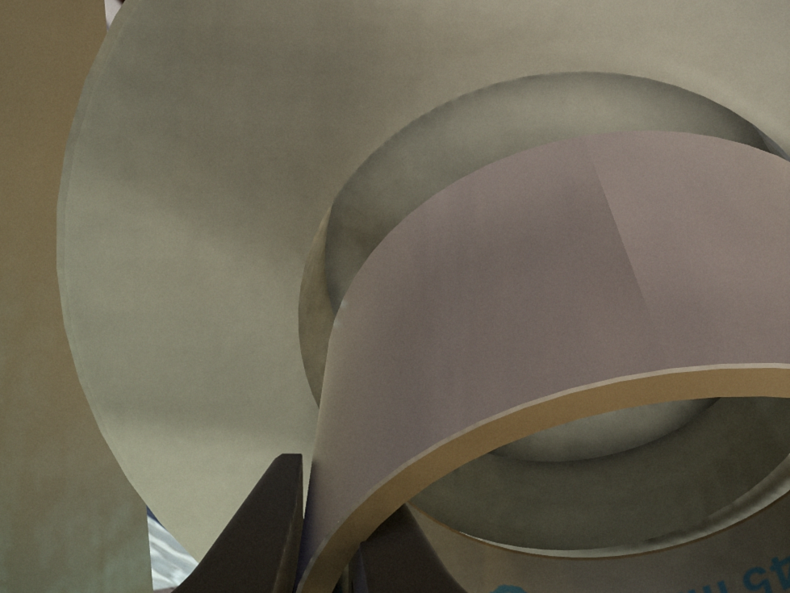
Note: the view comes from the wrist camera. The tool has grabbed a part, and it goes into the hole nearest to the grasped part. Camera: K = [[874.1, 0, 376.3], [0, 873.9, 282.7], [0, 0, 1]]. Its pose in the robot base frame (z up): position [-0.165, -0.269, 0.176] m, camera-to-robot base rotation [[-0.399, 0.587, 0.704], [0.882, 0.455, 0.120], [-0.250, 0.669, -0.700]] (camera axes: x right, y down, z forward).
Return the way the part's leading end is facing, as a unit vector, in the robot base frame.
[0.24, -0.12, -0.96]
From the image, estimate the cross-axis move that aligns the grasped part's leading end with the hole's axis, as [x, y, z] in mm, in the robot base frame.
[0.5, -6.1, 0.1]
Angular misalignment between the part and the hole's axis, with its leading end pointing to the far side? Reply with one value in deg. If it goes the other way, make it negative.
-10
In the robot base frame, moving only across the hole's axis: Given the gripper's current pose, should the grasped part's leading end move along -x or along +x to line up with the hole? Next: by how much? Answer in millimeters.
+x, 0.5 mm
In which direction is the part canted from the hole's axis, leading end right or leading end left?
left
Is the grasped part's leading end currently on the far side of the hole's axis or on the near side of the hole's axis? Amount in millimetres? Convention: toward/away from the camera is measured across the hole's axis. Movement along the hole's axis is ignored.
far side, 3.7 mm
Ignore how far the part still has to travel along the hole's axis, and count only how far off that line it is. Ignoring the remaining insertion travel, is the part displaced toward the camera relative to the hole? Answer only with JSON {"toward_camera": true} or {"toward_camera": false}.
{"toward_camera": false}
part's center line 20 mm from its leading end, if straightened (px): [622, 472]
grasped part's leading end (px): [604, 389]
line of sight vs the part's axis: 42°
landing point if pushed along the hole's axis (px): [596, 356]
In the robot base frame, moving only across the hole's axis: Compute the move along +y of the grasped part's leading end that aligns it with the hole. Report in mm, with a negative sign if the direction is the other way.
-6.1
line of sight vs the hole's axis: 29°
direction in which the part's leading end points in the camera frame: [0.04, -0.56, 0.83]
